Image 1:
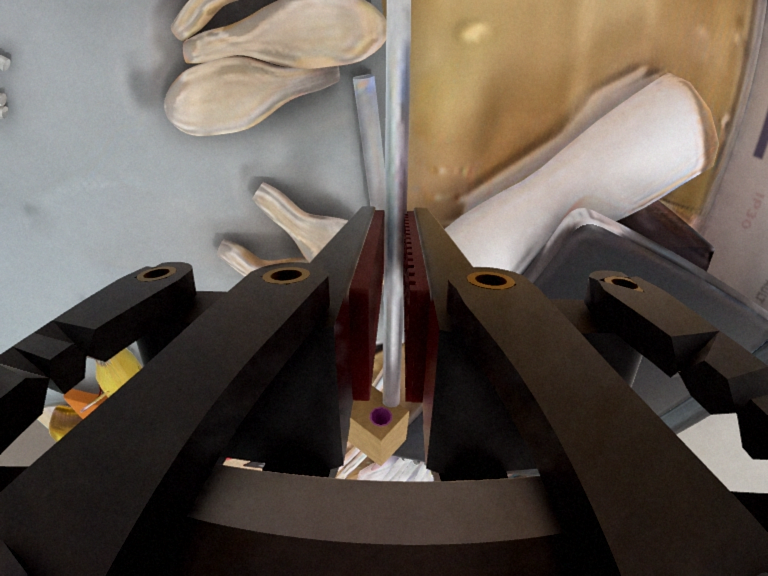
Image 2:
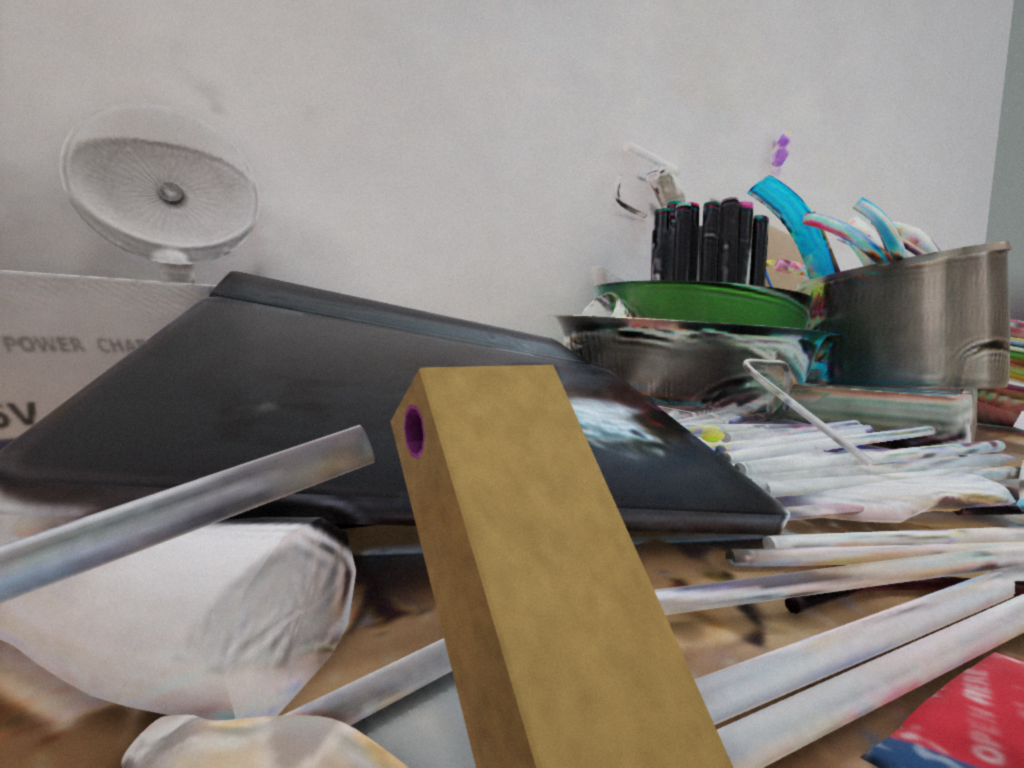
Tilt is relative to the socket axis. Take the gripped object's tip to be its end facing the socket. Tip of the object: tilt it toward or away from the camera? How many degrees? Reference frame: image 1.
Away, 15.4°
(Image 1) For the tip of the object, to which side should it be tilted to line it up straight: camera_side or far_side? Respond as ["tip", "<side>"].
["tip", "far_side"]
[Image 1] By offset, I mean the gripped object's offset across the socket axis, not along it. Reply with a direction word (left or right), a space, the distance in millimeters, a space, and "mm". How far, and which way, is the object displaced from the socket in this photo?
right 4 mm
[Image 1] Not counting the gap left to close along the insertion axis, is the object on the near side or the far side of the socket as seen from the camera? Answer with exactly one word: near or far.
far
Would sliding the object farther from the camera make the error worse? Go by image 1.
Yes
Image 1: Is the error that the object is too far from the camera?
Yes
